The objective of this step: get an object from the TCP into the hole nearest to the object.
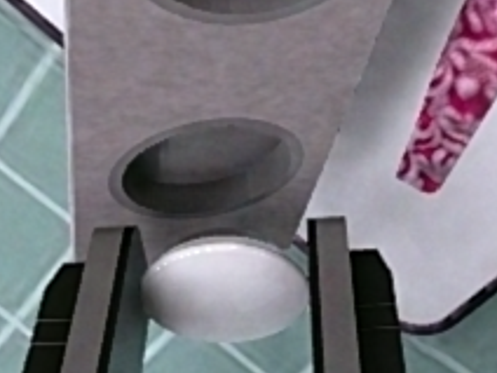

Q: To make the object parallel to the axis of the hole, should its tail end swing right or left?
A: Right
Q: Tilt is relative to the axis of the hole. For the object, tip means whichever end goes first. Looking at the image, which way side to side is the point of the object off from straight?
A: Right
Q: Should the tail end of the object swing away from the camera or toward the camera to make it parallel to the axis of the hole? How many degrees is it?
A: Away, 12°
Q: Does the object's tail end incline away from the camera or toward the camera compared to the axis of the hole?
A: Toward
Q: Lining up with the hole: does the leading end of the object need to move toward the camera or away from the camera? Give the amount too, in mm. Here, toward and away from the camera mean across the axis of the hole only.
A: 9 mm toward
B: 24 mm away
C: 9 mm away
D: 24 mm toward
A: A
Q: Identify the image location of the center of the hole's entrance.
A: [208, 172]
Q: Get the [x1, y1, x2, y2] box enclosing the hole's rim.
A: [121, 125, 291, 213]
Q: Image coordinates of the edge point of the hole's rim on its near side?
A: [200, 128]
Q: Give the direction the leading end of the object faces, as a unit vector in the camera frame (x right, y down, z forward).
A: [-0.05, -0.67, 0.74]
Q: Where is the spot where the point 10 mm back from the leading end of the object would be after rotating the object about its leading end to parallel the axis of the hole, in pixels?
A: [236, 314]
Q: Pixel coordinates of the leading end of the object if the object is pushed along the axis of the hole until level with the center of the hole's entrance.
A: [215, 194]
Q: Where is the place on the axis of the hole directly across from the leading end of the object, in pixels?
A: [220, 240]
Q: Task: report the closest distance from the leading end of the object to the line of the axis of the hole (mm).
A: 9 mm
